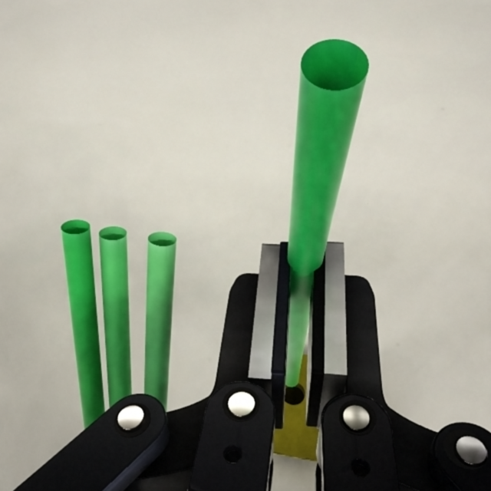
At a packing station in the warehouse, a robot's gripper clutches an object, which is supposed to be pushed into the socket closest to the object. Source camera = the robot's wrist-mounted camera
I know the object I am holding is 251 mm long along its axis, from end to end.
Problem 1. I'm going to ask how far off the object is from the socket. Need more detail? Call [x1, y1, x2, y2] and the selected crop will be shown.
[250, 340, 350, 440]
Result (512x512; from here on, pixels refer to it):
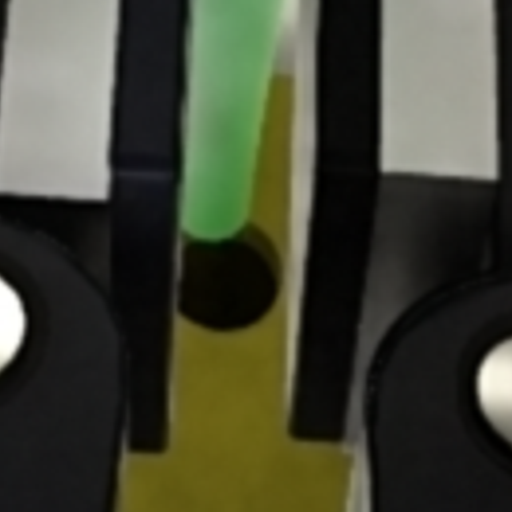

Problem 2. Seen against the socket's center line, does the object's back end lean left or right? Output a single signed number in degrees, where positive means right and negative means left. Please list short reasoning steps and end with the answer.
Leading end at [210, 203]
50 mm back along its center line: [222, 120]
If it were straight, that would be at [216, 120]
The difference has a component of 5.4 px right
At about 11.38 px/mm, that's 5.4 / 11.38 = 0.5 mm
Its back end leans asin(0.5 / 50) = 1° that way, so its leading end points left
=> 1

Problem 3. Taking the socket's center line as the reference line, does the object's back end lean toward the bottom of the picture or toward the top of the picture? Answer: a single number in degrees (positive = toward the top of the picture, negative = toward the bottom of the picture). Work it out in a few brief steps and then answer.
Leading end at [210, 203]
50 mm back along its center line: [222, 120]
If it were straight, that would be at [216, 120]
The difference has a component of 0.5 px toward the top of the picture
At about 11.34 px/mm, that's 0.5 / 11.34 = 0.0 mm
Its back end leans asin(0.0 / 50) = 0° that way
=> 0

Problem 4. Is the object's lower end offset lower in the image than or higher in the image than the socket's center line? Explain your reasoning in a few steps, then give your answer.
Leading end at [210, 203], socket at [222, 272]
Gap along the axis ≈ 20.4 mm
Pushed straight in, it lands at [208, 230]
Its miss has a component of 42.0 px toward the top of the picture
Scale that way ≈ 9.19 px/mm
Offset = 42.0 / 9.19 = 4.6 mm
=> higher

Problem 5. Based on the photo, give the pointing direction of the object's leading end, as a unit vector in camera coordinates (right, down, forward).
[0.06, 0.37, 0.93]
